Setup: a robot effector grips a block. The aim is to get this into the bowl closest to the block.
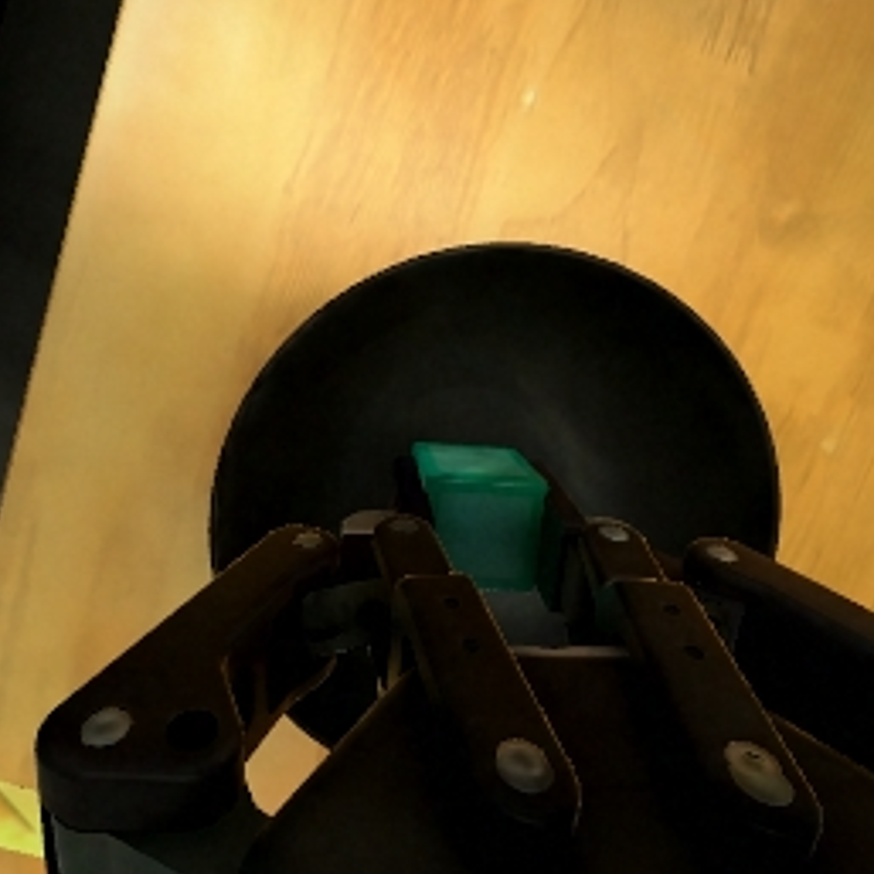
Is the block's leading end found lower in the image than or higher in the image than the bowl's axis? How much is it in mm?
18 mm higher
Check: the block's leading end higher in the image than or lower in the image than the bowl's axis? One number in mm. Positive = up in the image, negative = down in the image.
18
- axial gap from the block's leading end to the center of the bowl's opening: 10 mm
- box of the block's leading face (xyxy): [402, 440, 516, 542]
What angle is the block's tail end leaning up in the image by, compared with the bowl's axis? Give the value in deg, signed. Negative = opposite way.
-2
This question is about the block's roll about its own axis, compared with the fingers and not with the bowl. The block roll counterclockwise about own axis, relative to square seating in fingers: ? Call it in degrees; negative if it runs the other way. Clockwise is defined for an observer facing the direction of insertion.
-2
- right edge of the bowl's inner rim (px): (773, 534)
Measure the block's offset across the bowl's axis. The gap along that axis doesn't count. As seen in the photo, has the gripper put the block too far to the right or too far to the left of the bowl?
It has put it too far to the left.
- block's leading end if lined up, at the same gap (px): (509, 552)
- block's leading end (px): (458, 492)
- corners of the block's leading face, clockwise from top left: (412, 440), (516, 448), (503, 542), (402, 535)
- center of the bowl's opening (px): (500, 538)
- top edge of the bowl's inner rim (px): (510, 250)
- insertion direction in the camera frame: [-0.05, -0.16, 0.99]
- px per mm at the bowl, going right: 3.4
